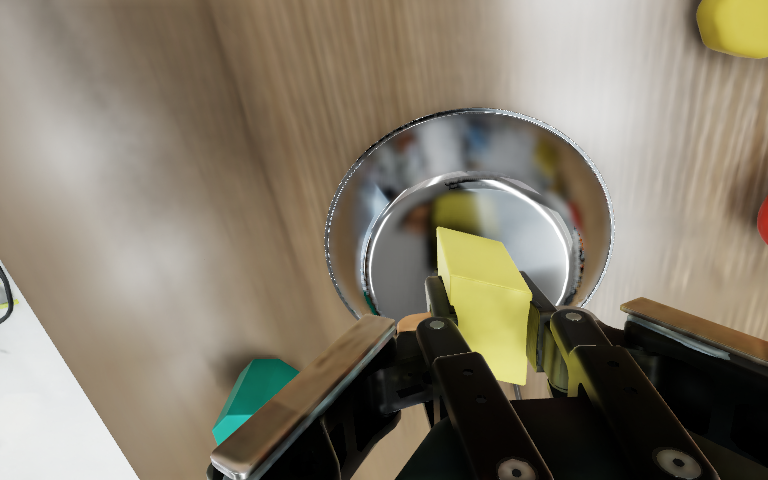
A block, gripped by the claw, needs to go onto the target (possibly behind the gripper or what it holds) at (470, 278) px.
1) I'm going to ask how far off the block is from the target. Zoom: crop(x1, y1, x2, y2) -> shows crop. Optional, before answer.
crop(280, 100, 630, 450)
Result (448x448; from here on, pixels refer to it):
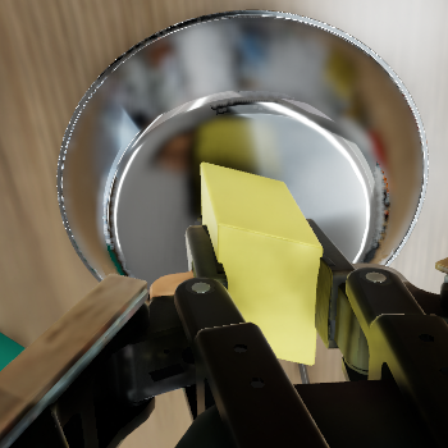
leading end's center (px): [242, 225]
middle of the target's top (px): [243, 228]
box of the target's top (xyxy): [111, 101, 382, 330]
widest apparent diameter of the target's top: 274 px
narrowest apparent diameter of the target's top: 228 px
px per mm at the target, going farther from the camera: 2.5
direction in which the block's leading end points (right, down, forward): [0.01, -0.42, 0.91]
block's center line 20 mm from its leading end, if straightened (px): [249, 260]
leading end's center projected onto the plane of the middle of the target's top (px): [241, 219]
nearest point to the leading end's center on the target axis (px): [244, 234]
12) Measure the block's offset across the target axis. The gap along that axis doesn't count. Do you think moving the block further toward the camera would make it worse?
Yes
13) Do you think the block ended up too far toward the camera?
Yes
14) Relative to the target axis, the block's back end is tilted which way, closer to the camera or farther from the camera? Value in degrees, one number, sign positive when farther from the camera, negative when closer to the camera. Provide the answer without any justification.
-1
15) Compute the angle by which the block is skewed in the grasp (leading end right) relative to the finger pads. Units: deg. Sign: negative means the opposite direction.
0
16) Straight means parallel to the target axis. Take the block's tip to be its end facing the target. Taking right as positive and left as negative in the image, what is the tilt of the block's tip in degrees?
-4°
